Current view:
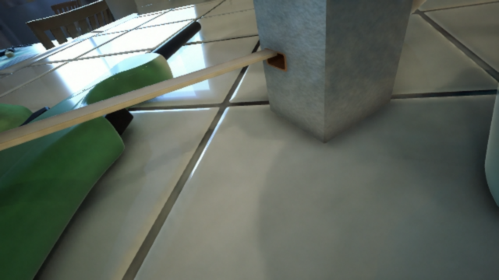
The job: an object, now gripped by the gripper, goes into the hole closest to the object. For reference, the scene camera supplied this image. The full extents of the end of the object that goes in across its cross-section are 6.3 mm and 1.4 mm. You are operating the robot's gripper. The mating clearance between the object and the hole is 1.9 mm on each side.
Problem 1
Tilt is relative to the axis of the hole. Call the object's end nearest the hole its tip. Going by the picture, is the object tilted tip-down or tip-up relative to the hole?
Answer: tip-down
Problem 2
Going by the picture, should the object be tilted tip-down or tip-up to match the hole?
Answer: tip-up
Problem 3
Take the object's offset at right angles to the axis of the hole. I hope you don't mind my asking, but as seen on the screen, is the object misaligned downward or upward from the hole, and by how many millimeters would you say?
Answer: Upward, 2.9 mm
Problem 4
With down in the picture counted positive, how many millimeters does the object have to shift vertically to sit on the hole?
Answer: 2.9 mm
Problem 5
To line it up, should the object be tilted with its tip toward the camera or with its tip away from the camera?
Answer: Tilt it 9° with its tip toward the camera.
